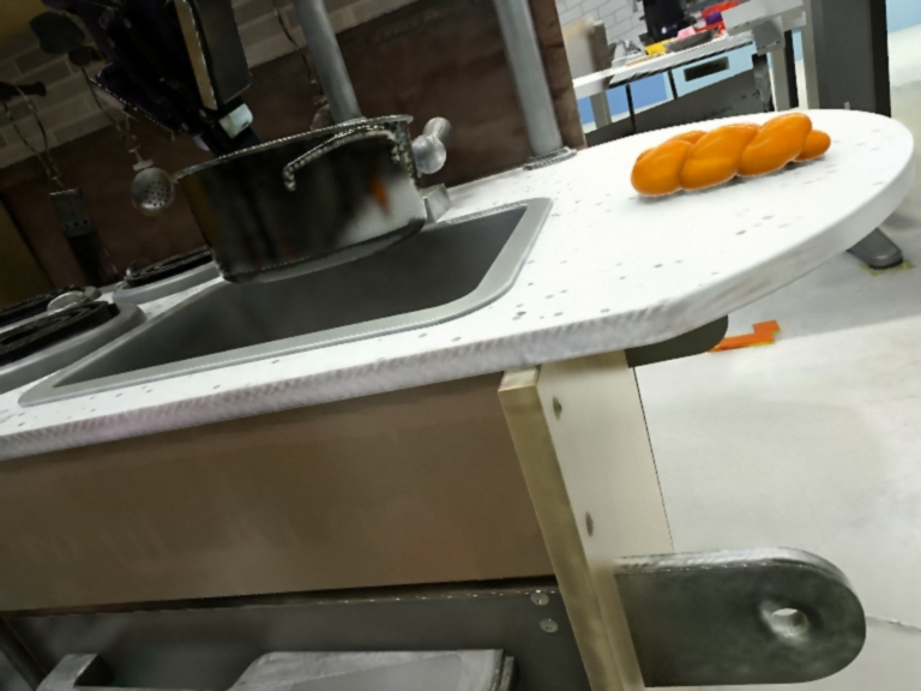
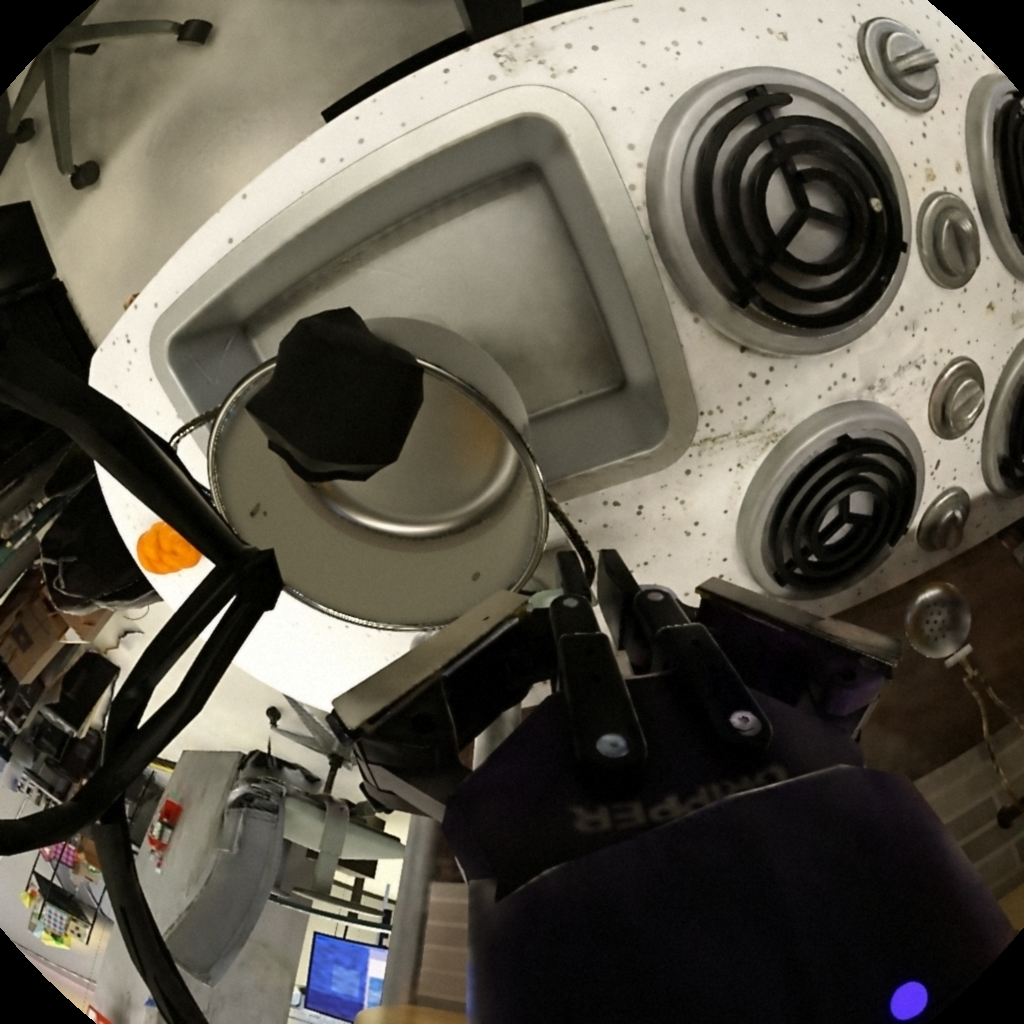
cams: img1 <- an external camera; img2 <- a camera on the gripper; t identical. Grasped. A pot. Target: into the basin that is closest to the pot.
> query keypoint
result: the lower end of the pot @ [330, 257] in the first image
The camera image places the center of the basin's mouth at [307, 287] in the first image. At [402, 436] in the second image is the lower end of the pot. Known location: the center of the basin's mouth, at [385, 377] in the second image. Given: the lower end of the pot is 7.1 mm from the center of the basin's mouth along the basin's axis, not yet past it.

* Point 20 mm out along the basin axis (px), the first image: [292, 251]
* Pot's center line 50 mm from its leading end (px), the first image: [301, 169]
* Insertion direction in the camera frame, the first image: [0.29, 0.89, 0.35]
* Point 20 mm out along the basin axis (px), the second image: [370, 391]
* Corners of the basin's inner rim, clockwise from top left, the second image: [157, 349], [551, 104], [676, 441], [304, 567]
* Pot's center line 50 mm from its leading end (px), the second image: [371, 503]
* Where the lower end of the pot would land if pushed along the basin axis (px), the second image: [406, 430]
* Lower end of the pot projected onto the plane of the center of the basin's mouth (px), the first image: [334, 269]
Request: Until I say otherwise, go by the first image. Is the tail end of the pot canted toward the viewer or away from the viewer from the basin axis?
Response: Away
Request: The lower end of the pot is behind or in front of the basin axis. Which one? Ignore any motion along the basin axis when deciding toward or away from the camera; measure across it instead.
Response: Behind
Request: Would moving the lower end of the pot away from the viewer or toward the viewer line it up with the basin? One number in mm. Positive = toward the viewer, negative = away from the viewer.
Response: 22
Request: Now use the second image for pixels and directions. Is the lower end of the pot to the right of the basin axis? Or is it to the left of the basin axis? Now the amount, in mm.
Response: Right, 7 mm
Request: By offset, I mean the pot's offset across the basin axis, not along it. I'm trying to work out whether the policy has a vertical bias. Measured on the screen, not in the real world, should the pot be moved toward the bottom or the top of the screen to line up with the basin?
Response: Top
